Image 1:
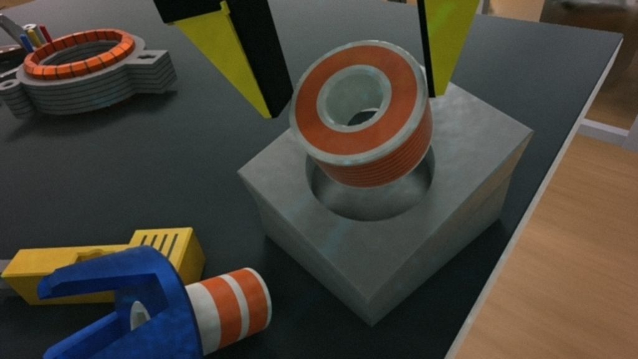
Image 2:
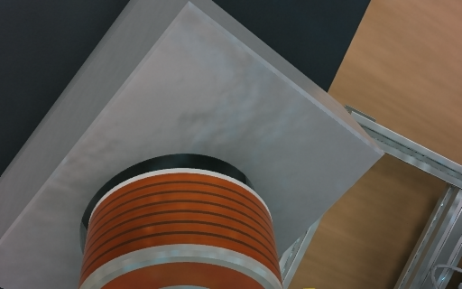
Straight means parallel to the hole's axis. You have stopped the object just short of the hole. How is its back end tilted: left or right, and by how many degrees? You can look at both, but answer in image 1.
Left, 11.6°

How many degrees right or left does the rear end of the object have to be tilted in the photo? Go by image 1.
11.6° right.

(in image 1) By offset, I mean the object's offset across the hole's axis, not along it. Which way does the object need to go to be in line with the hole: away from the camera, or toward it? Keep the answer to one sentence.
It needs to go toward the camera.

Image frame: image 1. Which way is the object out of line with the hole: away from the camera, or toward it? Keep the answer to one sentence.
It is out of line away from the camera.

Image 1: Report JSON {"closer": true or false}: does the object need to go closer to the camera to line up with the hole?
{"closer": true}

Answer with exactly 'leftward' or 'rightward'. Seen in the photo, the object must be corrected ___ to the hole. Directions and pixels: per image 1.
leftward

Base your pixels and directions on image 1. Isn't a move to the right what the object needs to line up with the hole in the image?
No

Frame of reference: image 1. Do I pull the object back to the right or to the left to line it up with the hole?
left

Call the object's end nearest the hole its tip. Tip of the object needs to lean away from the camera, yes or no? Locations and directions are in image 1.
No

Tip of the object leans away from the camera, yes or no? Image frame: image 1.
Yes

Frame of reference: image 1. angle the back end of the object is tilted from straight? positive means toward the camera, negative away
+6.6°
